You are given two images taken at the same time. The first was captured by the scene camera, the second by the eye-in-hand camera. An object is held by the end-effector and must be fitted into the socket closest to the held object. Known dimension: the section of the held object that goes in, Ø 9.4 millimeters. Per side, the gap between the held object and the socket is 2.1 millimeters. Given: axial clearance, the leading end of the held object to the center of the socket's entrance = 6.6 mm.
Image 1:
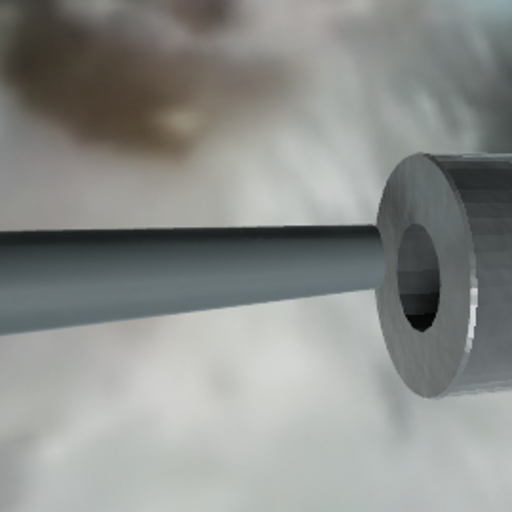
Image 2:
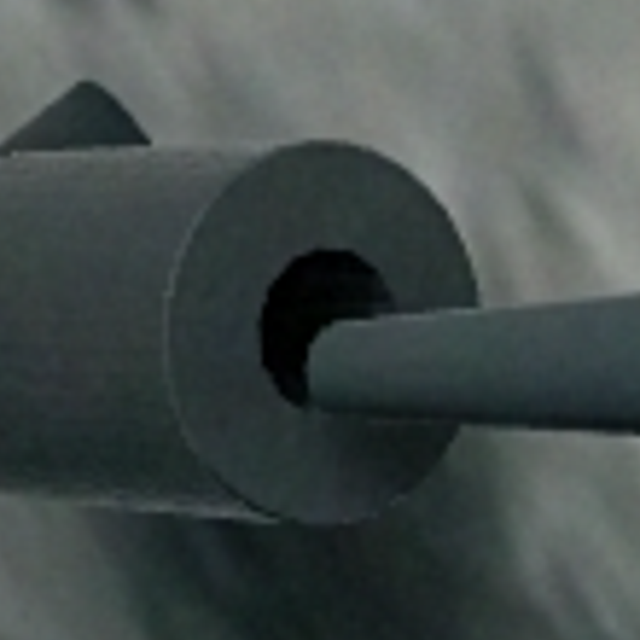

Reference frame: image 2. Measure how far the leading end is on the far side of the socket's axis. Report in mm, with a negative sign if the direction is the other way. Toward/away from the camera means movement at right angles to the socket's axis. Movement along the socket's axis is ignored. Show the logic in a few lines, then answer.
Image 2: leading end at (344, 371), socket at (329, 332)
Image 1: leading end at (375, 256), socket at (417, 277)
Let g be the gap along the axis, d the offset away from image 2's camera, and s the offset downward in image 2
s ≈ 3.0 mm
In image 2 it looks 1.2 mm out along the axis: 0.57 g + 0.82 d - 0.01 s = 1.2
In image 1 it looks 4.8 mm out along the axis: 0.92 g + 0.39 d - 0.03 s = 4.8
Solving: g = 6.6 mm, d = -3.1 mm
So: -3.1

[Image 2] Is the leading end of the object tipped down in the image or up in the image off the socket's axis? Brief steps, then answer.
Leading end at (344, 371)
20 mm back along its center line: (517, 367)
If it were straight, that would be at (501, 377)
The difference has a component of 11.1 px up in the image
At about 13.74 px/mm, that's 11.1 / 13.74 = 0.8 mm
Its tail end leans asin(0.8 / 20) = 2° that way, so its leading end points down in the image
So: Down

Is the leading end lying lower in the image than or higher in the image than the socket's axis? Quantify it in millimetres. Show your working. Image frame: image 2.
Leading end at (344, 371), socket at (329, 332)
Gap along the axis ≈ 6.6 mm
Pushed straight in, it lands at (296, 369)
Its miss has a component of 38.0 px down in the image
Scale that way ≈ 12.76 px/mm
Offset = 38.0 / 12.76 = 3.0 mm
So: Lower, 3.0 mm

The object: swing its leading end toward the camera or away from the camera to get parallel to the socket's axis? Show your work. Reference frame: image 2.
Leading end at (344, 371)
20 mm back along its center line: (517, 367)
If it were straight, that would be at (501, 377)
The difference has a component of 16.5 px away from the camera
At about 10.92 px/mm, that's 16.5 / 10.92 = 1.5 mm
Its tail end leans asin(1.5 / 20) = 4° that way, so its leading end points toward the camera
So: Away
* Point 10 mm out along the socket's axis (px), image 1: (339, 281)
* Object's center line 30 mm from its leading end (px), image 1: (99, 276)
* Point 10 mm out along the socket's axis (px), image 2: (403, 334)
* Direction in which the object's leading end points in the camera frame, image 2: [-0.68, 0.06, 0.73]
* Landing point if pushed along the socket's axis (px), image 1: (427, 254)
